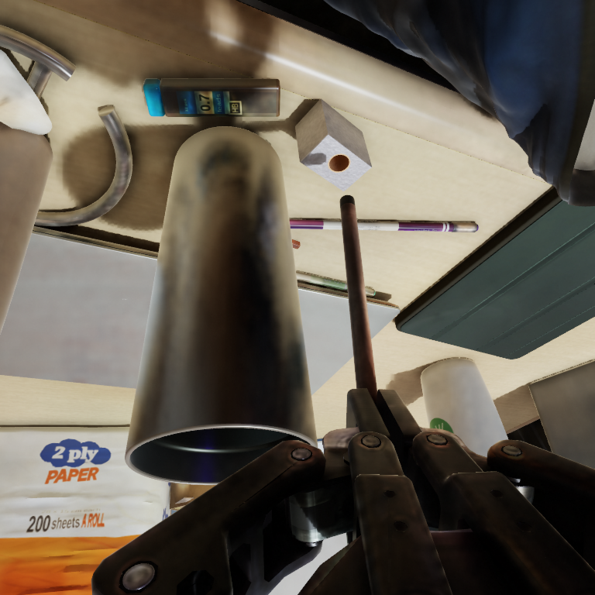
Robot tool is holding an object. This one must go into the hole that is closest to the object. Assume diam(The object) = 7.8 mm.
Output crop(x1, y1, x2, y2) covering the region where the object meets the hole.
crop(260, 100, 410, 250)
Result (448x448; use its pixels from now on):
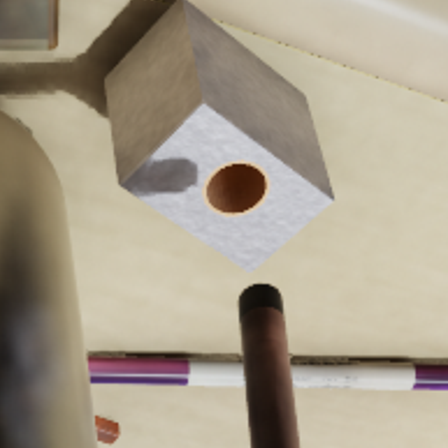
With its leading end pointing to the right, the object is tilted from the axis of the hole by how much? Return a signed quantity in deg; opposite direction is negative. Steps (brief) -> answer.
Leading end at (259, 297)
30 mm back along its center line: (272, 423)
If it were straight, that would be at (286, 421)
The difference has a component of 13.5 px to the left
At about 6.24 px/mm, that's 13.5 / 6.24 = 2.2 mm
Its tail end leans asin(2.2 / 30) = 4° that way, so its leading end points to the right
So: 4
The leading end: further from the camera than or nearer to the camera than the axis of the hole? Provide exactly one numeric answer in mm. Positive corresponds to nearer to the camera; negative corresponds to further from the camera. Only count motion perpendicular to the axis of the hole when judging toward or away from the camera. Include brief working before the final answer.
Leading end at (259, 297), hole at (236, 189)
Gap along the axis ≈ 35.6 mm
Pushed straight in, it lands at (232, 170)
Its miss has a component of 18.5 px nearer to the camera
Scale that way ≈ 4.23 px/mm
Offset = 18.5 / 4.23 = 4.4 mm
So: 4.4
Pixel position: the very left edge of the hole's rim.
(206, 196)
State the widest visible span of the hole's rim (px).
61 px
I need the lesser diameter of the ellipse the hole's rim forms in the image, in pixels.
48 px
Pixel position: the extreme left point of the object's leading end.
(237, 301)
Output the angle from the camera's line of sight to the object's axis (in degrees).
43 deg
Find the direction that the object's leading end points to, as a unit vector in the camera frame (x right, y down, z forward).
[-0.01, -0.81, 0.58]
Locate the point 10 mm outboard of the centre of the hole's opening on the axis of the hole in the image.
(243, 222)
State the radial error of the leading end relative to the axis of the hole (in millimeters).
4.4 mm
